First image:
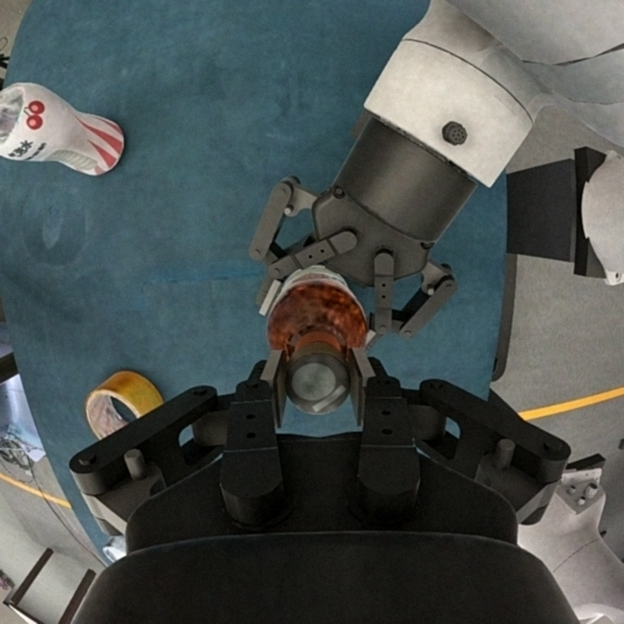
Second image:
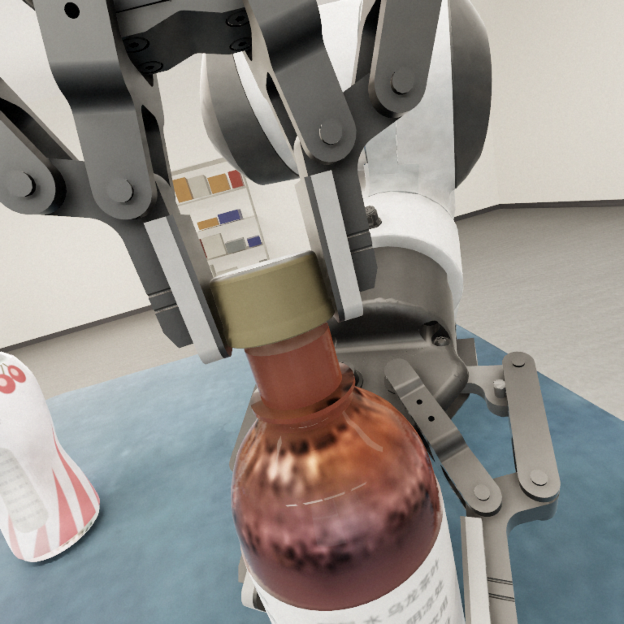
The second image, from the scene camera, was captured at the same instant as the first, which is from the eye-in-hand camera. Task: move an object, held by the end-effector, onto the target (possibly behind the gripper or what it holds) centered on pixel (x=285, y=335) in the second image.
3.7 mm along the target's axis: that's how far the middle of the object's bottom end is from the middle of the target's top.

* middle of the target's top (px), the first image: (318, 364)
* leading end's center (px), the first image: (317, 372)
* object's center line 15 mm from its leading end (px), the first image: (318, 383)
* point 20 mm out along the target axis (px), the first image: (319, 382)
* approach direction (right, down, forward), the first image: [0.00, -0.23, 0.97]
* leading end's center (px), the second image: (281, 326)
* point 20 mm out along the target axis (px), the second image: (265, 268)
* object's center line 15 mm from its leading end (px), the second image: (265, 274)
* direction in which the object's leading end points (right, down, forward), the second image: [0.27, 0.94, 0.20]
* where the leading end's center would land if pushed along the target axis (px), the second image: (285, 338)
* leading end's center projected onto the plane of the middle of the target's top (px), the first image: (317, 369)
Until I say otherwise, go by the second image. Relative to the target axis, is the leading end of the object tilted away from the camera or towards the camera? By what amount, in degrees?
towards, 5.3°
